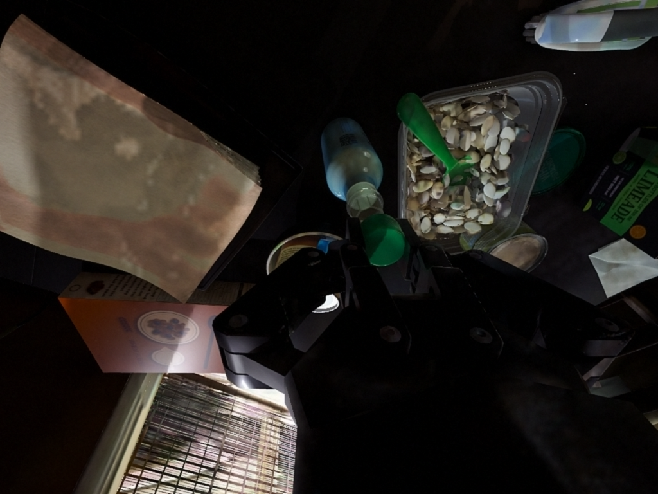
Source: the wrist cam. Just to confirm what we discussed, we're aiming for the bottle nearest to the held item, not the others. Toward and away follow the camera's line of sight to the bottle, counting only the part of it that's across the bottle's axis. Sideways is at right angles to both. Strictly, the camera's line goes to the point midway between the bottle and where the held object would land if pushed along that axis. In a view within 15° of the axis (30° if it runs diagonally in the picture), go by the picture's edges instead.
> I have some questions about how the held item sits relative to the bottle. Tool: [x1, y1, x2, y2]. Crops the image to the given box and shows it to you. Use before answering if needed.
[320, 180, 420, 280]
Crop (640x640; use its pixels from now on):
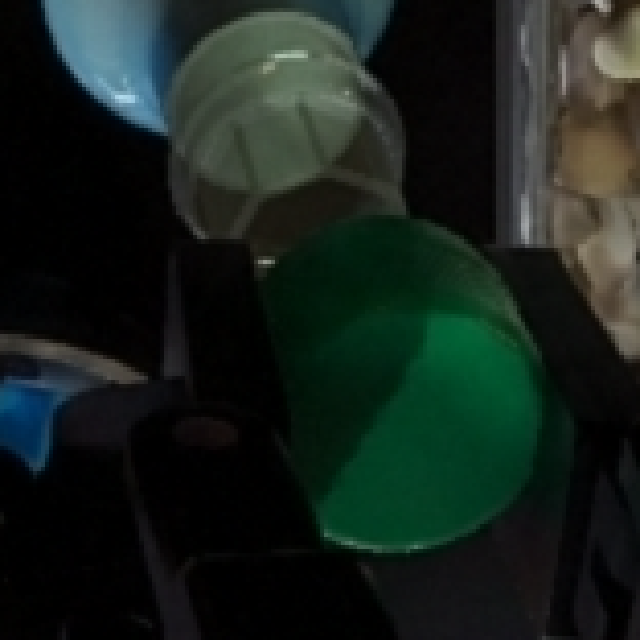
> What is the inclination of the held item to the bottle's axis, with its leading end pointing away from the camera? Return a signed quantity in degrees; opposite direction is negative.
12
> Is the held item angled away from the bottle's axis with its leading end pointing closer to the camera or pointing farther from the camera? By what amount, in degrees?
farther, 12°
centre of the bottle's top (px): (317, 253)
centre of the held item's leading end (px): (371, 339)
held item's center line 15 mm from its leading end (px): (399, 413)
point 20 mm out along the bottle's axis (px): (358, 372)
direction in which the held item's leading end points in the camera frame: [0.00, -0.47, 0.88]
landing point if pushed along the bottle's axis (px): (337, 244)
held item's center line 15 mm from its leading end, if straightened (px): (408, 441)
